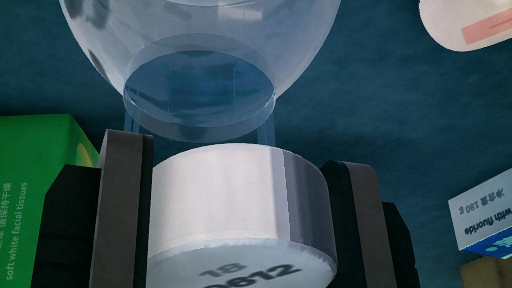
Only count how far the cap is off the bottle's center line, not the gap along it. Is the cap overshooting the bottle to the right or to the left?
right
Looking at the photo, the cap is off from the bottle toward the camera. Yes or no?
No
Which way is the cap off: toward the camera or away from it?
Away from the camera, 3.5 mm.
